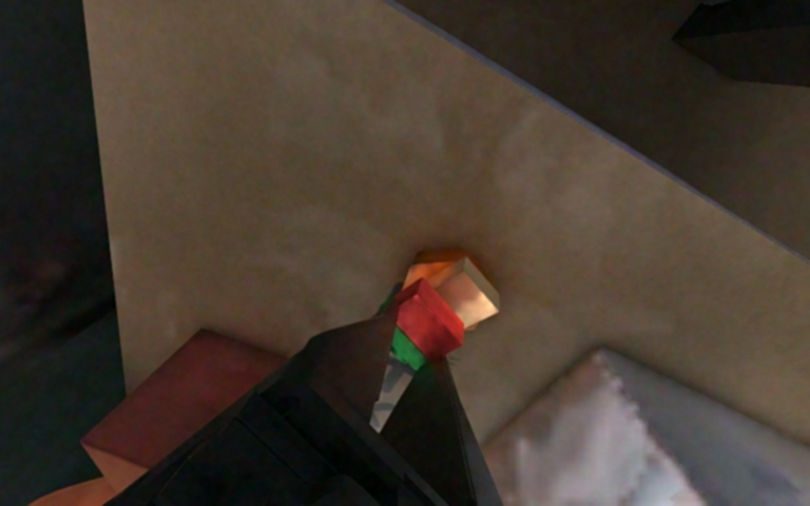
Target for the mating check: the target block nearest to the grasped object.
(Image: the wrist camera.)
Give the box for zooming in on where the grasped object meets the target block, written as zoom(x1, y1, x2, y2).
zoom(320, 180, 560, 420)
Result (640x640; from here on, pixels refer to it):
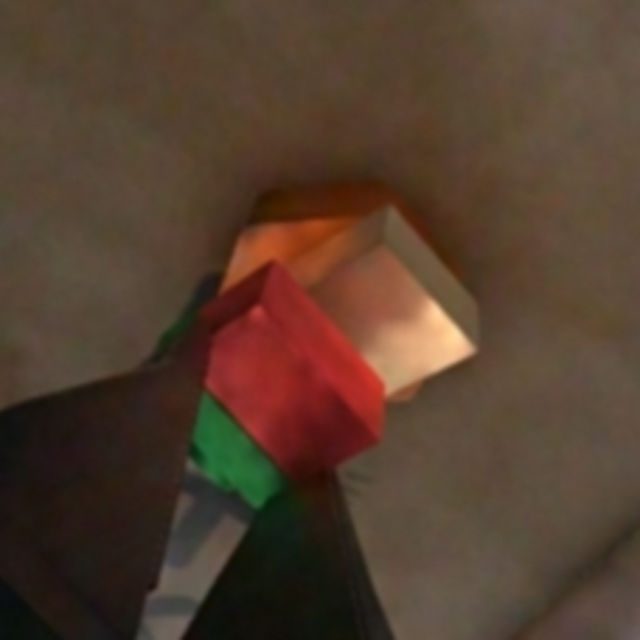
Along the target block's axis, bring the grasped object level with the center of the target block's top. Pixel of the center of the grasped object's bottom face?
(283,321)
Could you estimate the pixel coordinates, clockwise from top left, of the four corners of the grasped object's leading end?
(161,332), (275,255), (387,384), (269,449)
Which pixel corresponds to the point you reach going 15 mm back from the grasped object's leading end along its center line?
(257,409)
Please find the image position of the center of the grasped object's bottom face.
(272,357)
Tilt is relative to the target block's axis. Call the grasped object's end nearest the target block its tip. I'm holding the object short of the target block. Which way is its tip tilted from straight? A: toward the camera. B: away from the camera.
B
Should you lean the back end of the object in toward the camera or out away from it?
away
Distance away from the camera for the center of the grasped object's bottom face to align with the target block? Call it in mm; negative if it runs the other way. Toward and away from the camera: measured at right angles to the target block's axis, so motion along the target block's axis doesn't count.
8.3
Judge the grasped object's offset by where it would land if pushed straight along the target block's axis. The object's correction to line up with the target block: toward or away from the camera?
Away
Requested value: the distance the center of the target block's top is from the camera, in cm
17.4 cm
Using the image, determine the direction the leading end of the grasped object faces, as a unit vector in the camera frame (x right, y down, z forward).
[0.21, -0.41, 0.89]
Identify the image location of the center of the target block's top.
(310,363)
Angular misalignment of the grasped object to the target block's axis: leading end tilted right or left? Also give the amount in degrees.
left, 1 degree
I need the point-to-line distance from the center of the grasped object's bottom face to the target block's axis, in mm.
11.0 mm
